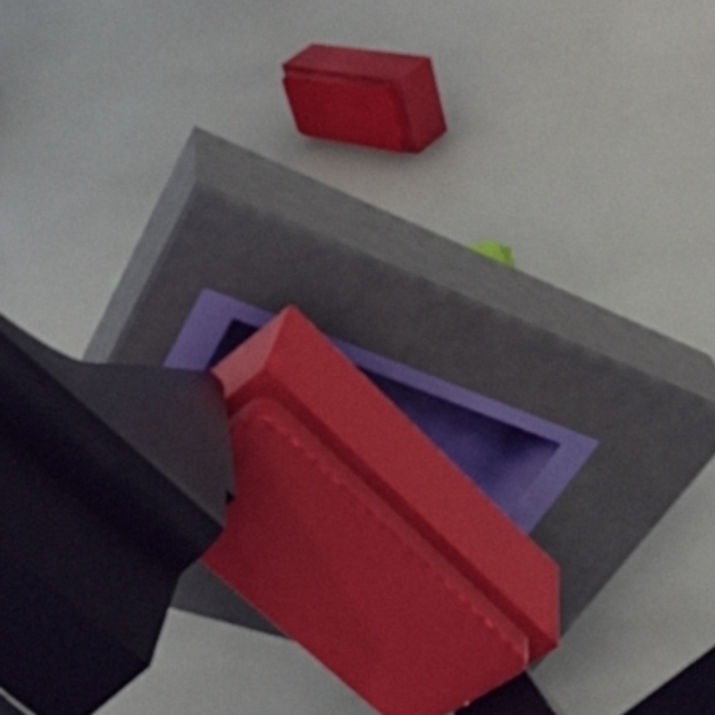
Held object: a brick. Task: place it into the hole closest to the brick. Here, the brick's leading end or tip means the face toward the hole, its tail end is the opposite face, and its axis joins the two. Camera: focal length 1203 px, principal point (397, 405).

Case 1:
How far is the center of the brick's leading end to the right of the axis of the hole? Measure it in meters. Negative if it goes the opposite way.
-0.001

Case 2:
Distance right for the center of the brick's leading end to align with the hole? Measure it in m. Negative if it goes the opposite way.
0.001

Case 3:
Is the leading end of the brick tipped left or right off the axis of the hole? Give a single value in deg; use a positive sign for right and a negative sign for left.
14

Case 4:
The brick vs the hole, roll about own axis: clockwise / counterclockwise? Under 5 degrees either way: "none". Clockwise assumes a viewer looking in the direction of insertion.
Clockwise

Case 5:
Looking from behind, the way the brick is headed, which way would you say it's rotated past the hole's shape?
Clockwise.

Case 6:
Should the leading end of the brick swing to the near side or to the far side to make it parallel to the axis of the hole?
Near side

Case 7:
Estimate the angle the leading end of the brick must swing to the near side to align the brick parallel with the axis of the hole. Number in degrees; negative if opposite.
7

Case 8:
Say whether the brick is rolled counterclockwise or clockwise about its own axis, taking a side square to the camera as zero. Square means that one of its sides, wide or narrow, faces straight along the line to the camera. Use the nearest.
Clockwise

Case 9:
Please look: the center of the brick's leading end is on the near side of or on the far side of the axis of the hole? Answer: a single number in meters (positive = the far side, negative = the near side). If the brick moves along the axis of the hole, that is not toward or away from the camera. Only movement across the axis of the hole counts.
-0.003

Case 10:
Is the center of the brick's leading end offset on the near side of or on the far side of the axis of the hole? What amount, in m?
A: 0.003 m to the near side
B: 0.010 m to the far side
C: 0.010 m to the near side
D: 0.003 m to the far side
A
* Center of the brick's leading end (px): (361, 492)
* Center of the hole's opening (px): (361, 454)
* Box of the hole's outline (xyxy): [151, 317, 562, 567]
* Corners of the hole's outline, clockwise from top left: (232, 317), (562, 443), (468, 567), (151, 466)
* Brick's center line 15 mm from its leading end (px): (347, 550)
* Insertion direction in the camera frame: [-0.15, -0.59, 0.80]
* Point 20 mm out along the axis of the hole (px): (377, 531)
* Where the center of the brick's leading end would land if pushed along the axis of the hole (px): (351, 440)
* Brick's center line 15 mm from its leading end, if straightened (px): (373, 555)
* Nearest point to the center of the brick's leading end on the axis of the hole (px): (372, 507)
